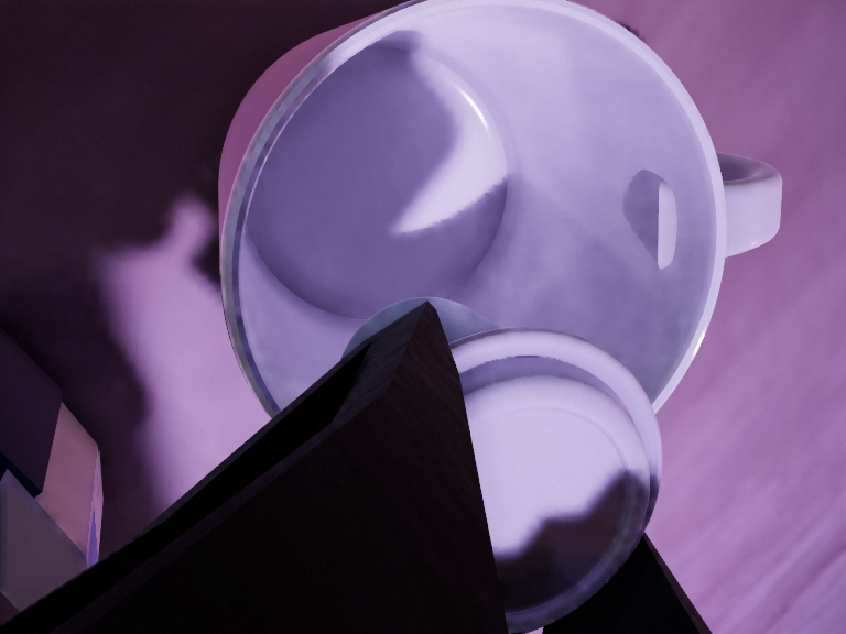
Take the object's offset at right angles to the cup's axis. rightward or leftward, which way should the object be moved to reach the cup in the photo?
rightward
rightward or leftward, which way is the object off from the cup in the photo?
leftward
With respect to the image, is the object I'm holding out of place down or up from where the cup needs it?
down
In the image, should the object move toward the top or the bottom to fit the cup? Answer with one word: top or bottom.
top
